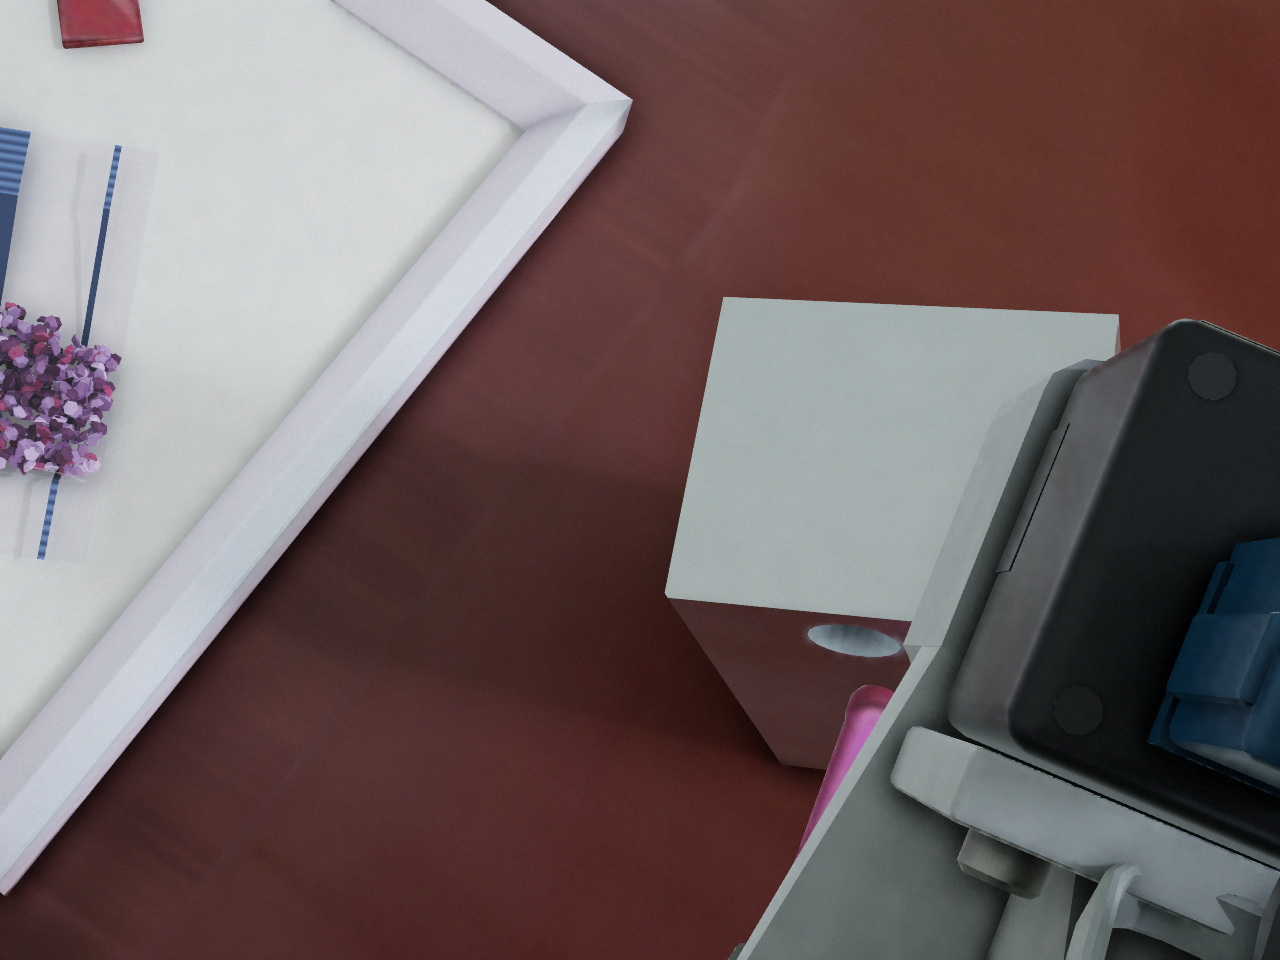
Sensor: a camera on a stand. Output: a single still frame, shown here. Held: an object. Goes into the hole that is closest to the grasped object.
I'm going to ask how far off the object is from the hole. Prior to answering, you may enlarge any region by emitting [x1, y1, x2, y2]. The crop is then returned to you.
[670, 570, 980, 880]
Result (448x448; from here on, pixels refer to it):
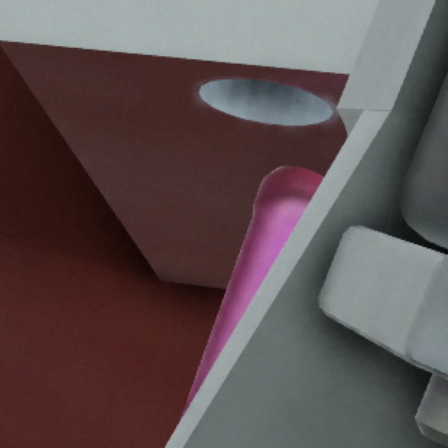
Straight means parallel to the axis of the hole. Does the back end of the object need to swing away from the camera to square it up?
Yes
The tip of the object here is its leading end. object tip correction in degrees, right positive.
-10
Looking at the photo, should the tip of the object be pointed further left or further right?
It should be pointed further left.
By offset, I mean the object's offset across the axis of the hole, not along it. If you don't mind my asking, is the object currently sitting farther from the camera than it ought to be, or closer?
farther
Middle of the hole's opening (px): (265, 102)
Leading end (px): (304, 181)
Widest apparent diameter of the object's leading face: 81 px
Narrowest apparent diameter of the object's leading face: 31 px
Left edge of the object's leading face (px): (266, 168)
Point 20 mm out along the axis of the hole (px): (234, 302)
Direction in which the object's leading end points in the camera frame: [0.36, -0.82, 0.45]
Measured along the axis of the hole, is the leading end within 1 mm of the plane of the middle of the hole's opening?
No
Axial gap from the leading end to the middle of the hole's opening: 6.6 mm
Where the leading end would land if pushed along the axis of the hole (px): (314, 116)
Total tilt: 12°
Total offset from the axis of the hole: 5.2 mm
